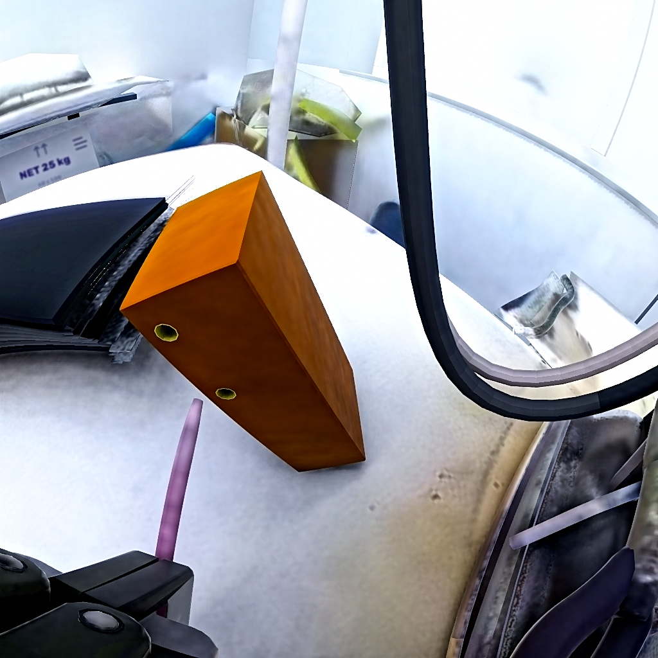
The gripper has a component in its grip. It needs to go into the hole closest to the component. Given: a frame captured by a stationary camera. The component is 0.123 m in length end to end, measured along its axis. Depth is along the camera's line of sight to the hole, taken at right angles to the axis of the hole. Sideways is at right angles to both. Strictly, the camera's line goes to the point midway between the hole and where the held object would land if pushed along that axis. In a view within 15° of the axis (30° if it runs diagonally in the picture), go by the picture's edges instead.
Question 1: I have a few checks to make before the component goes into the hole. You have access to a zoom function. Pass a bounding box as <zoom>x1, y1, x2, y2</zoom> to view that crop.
<zoom>140, 320, 290, 470</zoom>
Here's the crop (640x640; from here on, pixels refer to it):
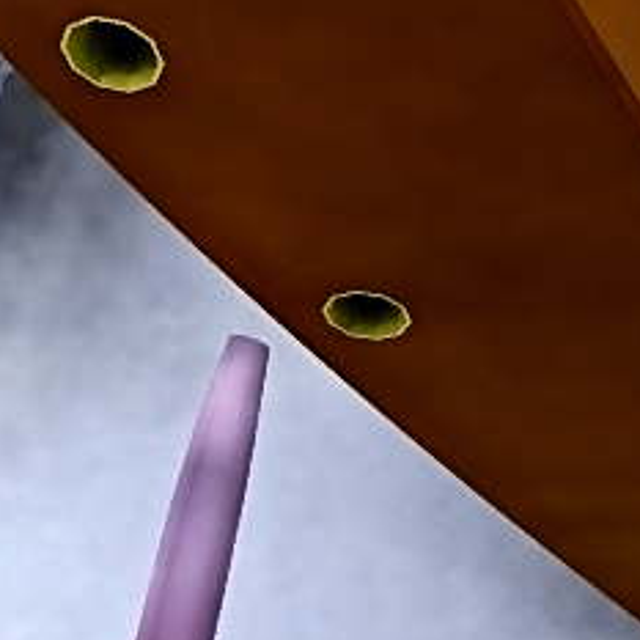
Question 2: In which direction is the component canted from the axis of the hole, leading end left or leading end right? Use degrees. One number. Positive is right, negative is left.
6
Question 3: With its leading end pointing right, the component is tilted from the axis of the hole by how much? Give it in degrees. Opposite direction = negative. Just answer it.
6
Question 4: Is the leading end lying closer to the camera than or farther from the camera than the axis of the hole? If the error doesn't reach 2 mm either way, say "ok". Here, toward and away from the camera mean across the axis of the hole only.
ok
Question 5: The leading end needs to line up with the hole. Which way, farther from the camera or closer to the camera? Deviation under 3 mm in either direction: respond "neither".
neither
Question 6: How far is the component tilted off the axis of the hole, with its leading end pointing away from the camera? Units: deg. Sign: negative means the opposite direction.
-13
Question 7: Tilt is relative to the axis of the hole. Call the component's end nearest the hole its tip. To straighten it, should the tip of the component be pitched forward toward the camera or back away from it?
The tip should be pitched back away from the camera.
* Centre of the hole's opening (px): (366, 316)
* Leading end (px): (249, 343)
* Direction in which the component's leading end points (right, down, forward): [0.11, -0.83, 0.54]
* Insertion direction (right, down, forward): [-0.08, -0.73, 0.68]
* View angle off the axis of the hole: 59°
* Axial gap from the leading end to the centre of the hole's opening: 3.6 mm
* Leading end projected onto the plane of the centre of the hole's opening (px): (258, 292)
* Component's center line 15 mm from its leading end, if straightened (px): (214, 576)
